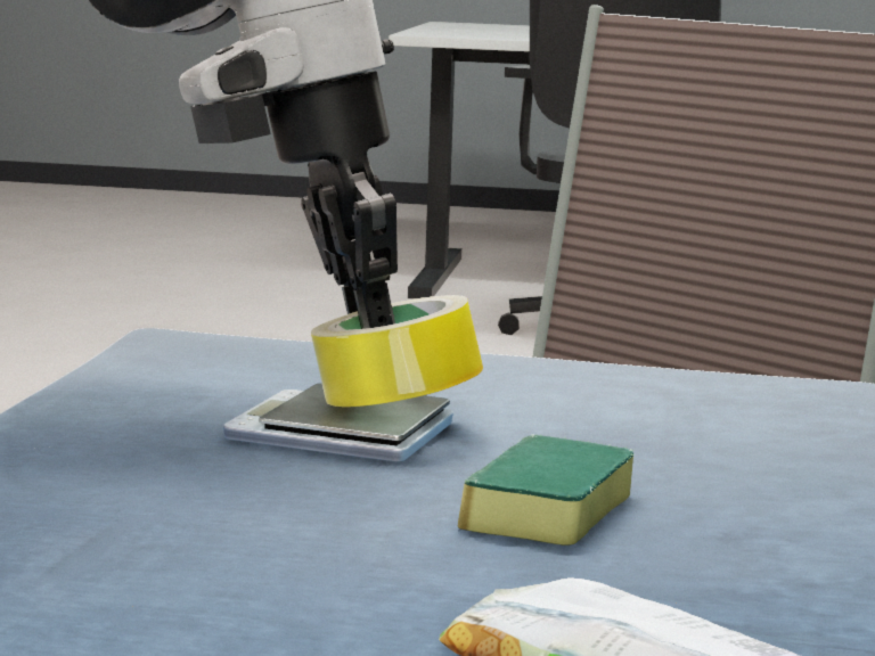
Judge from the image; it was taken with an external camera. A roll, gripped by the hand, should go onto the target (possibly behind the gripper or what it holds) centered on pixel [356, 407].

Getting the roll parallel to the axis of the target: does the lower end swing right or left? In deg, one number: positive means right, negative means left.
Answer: -13
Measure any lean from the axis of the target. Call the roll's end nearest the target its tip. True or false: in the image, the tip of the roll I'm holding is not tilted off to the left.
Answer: True
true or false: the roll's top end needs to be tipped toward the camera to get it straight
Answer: true
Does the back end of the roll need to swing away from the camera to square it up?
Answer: No
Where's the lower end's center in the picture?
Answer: (405, 383)
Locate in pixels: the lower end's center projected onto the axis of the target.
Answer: (357, 382)
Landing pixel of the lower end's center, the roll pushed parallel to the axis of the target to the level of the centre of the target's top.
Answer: (404, 409)
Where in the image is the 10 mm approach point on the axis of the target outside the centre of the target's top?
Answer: (357, 393)
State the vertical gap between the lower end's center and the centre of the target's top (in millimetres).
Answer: 17.0
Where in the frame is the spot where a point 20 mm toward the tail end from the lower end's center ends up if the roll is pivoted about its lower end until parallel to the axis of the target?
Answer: (406, 353)
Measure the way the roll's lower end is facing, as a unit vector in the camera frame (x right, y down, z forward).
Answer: [0.20, 0.97, 0.16]
